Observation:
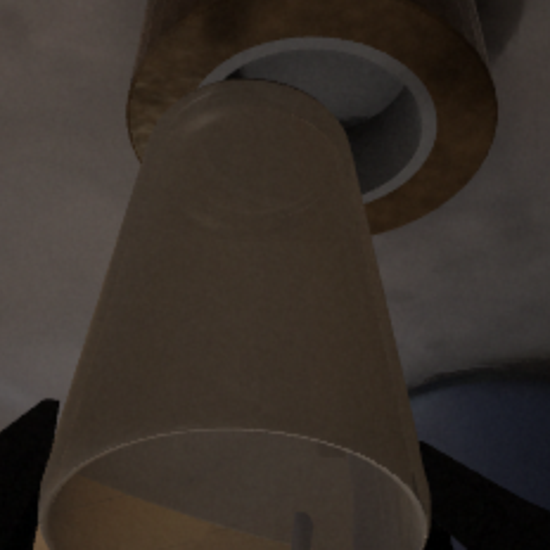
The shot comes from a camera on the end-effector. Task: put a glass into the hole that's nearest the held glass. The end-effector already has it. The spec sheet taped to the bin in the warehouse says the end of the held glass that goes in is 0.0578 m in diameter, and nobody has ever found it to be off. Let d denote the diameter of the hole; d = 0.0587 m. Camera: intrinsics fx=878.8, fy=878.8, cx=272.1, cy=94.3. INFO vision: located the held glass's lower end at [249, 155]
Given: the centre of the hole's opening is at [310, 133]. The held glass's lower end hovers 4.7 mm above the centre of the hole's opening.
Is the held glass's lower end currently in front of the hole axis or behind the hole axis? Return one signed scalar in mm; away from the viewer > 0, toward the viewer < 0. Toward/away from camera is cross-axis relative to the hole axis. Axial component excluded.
+4
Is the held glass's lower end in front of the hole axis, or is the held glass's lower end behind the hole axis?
behind
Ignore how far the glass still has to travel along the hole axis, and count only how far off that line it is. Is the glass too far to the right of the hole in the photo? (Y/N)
N
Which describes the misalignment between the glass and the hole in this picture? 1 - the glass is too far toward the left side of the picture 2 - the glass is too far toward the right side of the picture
1
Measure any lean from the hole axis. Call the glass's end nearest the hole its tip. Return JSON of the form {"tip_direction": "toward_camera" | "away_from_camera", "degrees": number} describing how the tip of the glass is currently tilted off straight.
{"tip_direction": "away_from_camera", "degrees": 7}
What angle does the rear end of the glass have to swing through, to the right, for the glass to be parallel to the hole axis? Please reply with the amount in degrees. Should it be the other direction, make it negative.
-1
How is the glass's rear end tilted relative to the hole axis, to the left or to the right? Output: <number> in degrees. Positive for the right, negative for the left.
+1
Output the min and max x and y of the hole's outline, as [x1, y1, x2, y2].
[200, 49, 421, 203]
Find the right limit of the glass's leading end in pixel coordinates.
[347, 156]
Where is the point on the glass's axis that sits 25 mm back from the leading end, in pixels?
[246, 222]
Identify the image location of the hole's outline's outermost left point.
[200, 130]
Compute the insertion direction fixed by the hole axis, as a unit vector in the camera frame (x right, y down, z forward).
[0.02, -0.69, 0.72]
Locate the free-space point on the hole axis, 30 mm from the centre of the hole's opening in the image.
[311, 222]
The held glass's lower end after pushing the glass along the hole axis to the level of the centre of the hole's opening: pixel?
[250, 142]
